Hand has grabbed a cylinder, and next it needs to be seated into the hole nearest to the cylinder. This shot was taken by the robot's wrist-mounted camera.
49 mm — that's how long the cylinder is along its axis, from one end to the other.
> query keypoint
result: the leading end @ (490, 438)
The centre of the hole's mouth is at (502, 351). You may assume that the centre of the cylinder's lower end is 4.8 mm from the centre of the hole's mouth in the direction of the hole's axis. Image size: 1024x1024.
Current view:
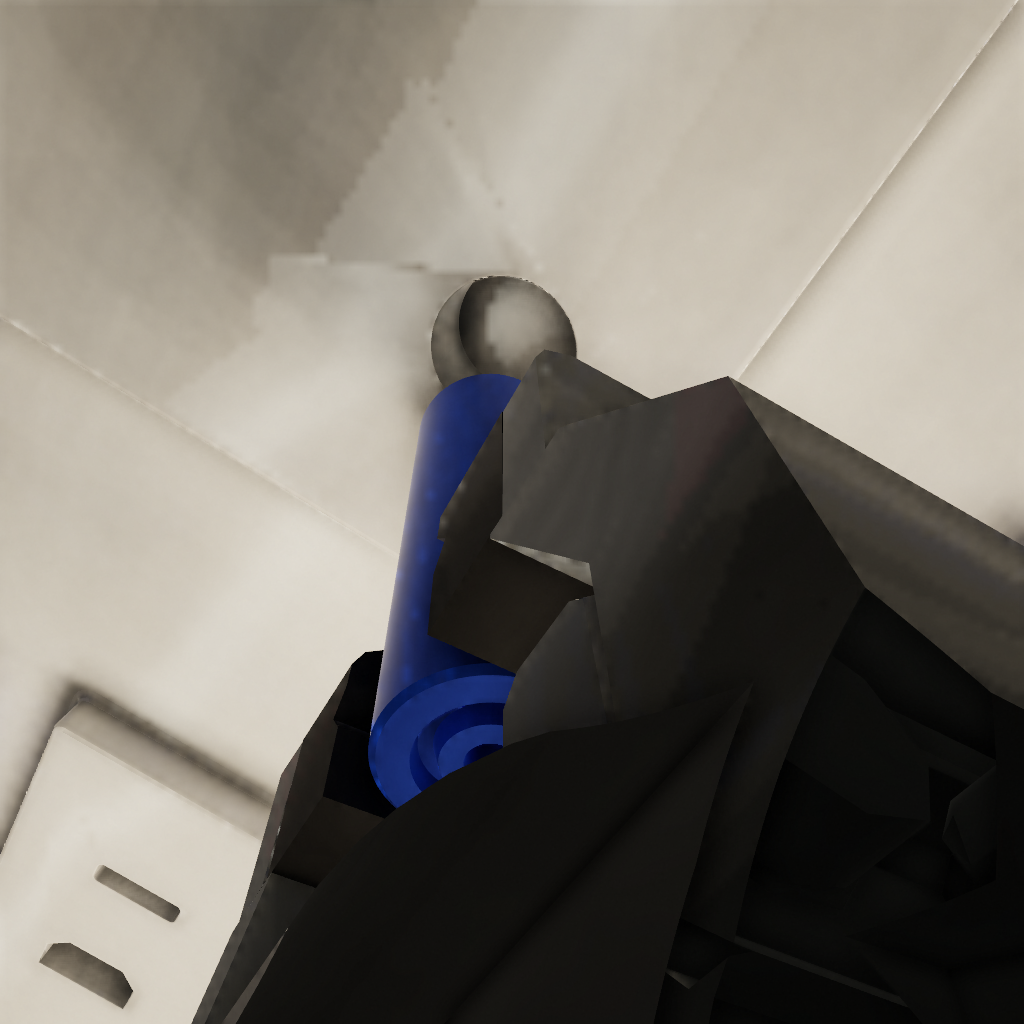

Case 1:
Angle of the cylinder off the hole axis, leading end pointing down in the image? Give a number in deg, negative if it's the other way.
-7

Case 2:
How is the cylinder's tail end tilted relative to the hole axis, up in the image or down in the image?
Down

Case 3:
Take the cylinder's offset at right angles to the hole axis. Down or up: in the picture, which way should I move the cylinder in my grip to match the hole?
up

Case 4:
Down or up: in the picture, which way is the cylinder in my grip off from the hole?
down

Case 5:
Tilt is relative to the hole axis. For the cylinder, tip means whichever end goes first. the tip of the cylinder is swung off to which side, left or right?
left

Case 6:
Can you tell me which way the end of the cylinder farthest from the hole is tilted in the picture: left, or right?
Right

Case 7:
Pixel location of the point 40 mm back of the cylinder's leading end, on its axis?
(490, 670)

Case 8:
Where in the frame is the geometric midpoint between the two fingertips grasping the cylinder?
(493, 601)

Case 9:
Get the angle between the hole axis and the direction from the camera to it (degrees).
17°

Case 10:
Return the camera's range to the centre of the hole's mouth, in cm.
10.3 cm

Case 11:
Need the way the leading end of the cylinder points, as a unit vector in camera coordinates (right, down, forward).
[-0.02, -0.50, 0.86]

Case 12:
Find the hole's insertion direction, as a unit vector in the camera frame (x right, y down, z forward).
[0.18, -0.39, 0.90]

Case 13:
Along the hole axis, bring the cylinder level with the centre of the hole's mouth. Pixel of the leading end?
(498, 425)

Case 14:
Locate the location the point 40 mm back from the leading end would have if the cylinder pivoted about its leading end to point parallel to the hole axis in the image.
(380, 613)
